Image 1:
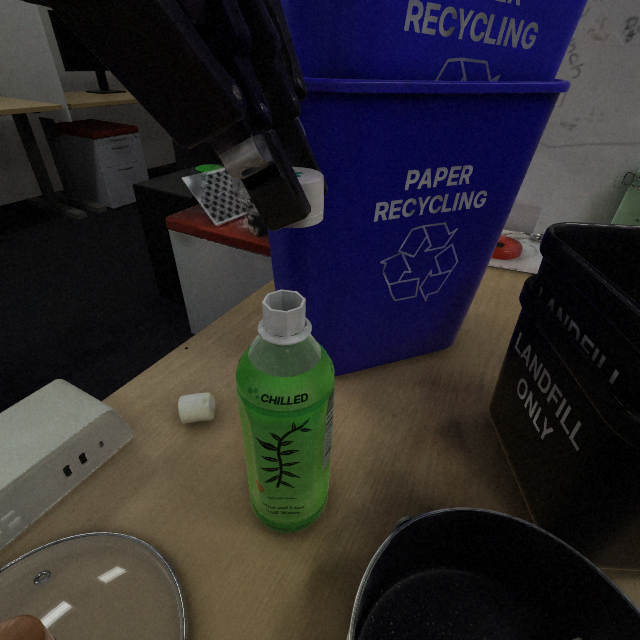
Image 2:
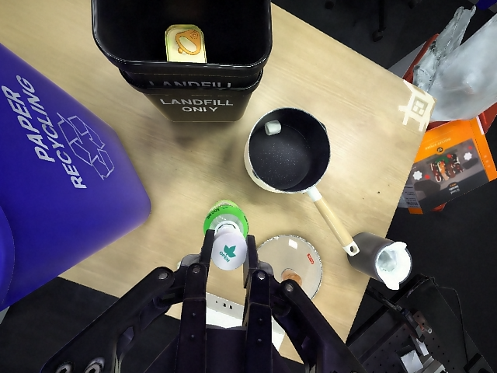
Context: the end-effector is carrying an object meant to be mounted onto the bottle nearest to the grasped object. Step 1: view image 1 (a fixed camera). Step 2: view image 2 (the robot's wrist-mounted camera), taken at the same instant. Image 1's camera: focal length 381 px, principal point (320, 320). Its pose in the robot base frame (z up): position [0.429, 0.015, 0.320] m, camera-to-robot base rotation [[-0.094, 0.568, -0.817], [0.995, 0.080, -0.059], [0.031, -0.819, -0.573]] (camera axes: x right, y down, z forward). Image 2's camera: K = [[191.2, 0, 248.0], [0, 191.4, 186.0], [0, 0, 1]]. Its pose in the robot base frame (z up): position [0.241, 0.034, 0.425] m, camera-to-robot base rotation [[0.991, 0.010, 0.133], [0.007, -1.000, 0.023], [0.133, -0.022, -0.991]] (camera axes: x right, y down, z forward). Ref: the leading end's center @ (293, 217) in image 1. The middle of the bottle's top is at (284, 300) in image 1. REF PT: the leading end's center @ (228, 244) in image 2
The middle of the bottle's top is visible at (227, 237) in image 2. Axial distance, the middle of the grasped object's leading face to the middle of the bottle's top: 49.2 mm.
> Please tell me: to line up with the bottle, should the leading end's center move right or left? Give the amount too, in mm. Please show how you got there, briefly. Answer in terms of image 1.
Leading end at (293, 217), bottle at (284, 300)
Gap along the axis ≈ 49.2 mm
Pushed straight on, it lands at (293, 301)
Its miss has a component of 9.9 px right
Scale that way ≈ 1.76 px/mm
Offset = 9.9 / 1.76 = 5.6 mm
Answer: left, 5.6 mm

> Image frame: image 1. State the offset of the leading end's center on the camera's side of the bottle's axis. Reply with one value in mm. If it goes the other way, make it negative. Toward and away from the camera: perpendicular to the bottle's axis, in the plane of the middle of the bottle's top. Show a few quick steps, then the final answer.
Image 1: leading end at (293, 217), bottle at (284, 300)
Image 2: leading end at (228, 244), bottle at (227, 237)
Let g be the gap along the axis, d the offset away from image 1's camera, and s the offset to the right in image 1
s ≈ 5.6 mm
In image 1 it looks 41.2 mm out along the axis: 0.85 g + 0.53 d - 0.01 s = 41.2
In image 2 it looks 0.5 mm across the axis (right is positive): -1.0 d - 0.06 s = 0.5
Solving: g = 49.1 mm, d = -0.8 mm
Answer: +0.8
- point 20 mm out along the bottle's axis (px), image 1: (283, 269)
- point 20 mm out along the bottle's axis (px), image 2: (227, 241)
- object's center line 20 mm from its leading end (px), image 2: (229, 251)
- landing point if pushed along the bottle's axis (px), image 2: (227, 232)

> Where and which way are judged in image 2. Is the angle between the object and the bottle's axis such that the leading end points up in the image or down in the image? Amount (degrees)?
0°
